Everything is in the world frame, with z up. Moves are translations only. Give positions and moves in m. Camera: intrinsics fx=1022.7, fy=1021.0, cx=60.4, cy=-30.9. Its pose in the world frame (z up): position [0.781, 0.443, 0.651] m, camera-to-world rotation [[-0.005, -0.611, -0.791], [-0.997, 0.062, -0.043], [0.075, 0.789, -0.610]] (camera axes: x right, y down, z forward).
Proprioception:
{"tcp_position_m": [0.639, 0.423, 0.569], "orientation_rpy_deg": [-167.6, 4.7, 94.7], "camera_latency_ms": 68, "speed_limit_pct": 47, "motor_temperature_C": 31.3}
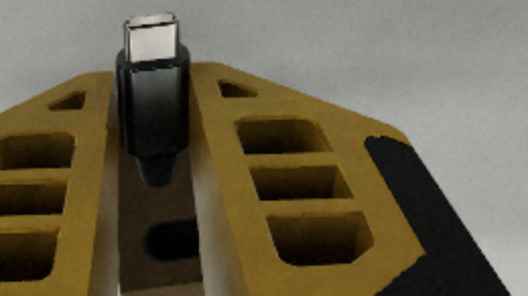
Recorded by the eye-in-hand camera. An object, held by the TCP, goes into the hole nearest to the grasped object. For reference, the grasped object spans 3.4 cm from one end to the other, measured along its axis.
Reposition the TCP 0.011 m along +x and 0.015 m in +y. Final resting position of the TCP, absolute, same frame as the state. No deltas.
[0.650, 0.438, 0.569]
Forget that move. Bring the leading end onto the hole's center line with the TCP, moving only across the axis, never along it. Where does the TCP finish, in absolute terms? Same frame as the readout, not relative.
[0.639, 0.420, 0.569]
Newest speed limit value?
47%
